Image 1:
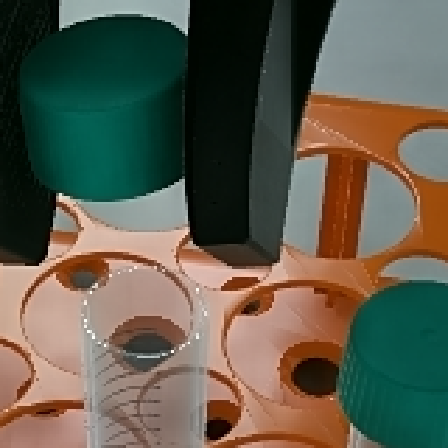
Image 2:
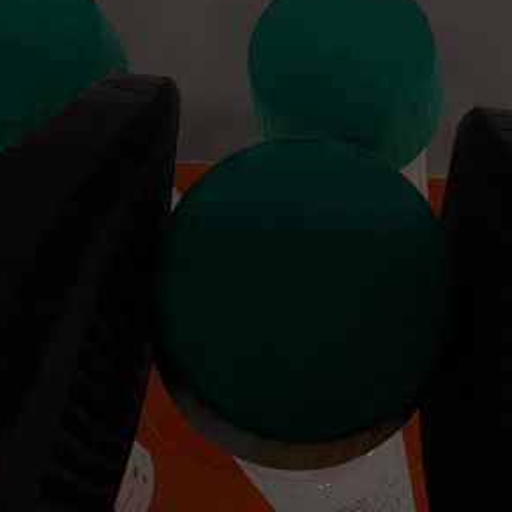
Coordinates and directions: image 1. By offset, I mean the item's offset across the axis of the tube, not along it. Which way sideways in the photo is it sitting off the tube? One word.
left
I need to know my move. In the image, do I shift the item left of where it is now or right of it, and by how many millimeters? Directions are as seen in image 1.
Right of it, 2 mm
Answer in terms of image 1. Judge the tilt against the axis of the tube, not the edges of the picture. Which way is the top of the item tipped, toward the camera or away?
away
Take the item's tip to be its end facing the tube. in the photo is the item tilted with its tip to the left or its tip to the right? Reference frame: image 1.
right
